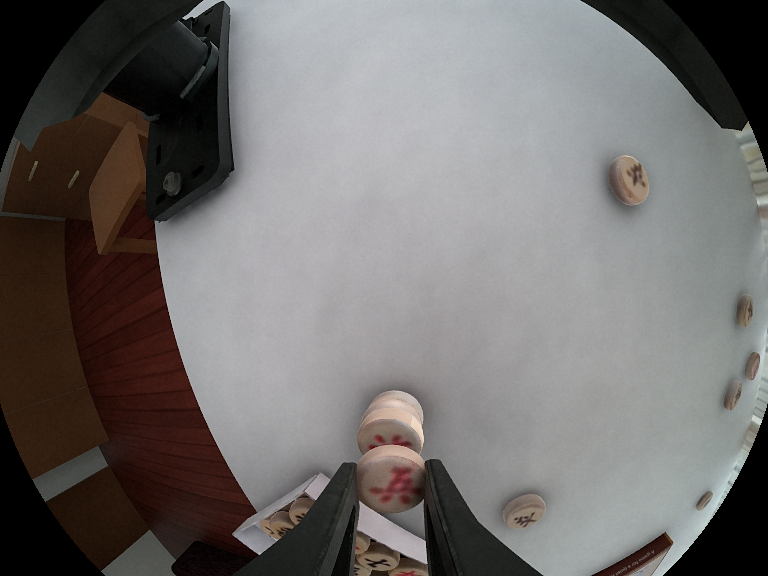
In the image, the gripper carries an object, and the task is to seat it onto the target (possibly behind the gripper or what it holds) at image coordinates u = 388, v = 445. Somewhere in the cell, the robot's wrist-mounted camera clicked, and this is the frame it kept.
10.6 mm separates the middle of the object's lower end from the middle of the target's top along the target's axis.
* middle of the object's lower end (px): (391, 473)
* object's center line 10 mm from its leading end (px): (391, 487)
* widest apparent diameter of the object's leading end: 71 px
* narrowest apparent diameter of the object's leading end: 57 px
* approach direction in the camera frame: [0.14, -0.05, 0.99]
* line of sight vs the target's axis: 36°
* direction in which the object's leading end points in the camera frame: [0.04, 0.14, 0.99]
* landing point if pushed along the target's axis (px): (394, 457)
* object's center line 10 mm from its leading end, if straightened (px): (387, 491)
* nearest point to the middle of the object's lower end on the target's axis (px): (385, 461)

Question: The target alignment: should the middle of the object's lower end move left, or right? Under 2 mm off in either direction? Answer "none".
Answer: left

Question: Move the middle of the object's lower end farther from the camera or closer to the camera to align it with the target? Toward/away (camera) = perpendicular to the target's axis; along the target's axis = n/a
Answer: closer

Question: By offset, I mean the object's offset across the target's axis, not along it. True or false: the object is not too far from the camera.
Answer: False

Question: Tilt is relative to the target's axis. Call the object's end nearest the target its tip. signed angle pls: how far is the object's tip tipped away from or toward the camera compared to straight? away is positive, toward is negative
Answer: +12°

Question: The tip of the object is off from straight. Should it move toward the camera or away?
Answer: toward

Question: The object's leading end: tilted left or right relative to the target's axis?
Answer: left

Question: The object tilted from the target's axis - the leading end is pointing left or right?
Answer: left
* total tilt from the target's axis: 13°
